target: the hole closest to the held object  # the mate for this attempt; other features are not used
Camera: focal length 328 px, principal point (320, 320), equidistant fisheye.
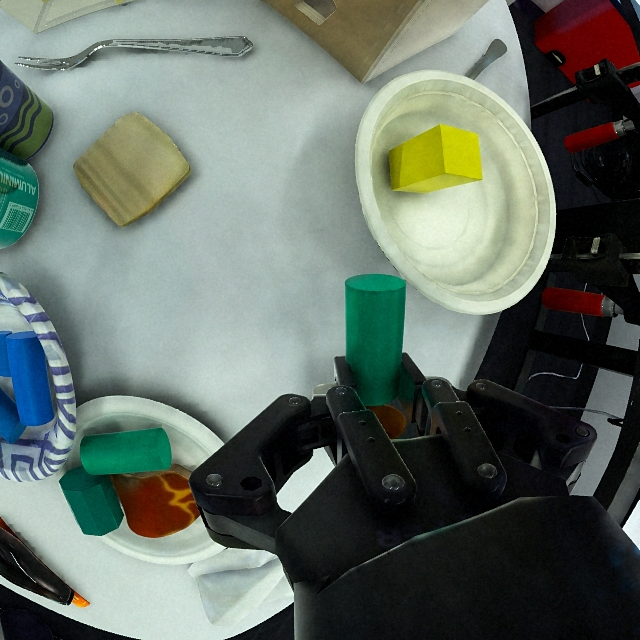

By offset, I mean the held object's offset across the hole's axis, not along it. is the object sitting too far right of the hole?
no
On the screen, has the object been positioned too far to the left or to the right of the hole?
It has been positioned too far to the left.
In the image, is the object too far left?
Yes
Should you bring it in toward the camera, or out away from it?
In toward the camera
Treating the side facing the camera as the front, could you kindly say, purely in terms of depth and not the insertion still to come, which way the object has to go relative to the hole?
Toward the front
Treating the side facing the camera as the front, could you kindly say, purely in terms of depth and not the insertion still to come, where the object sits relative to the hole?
Behind it
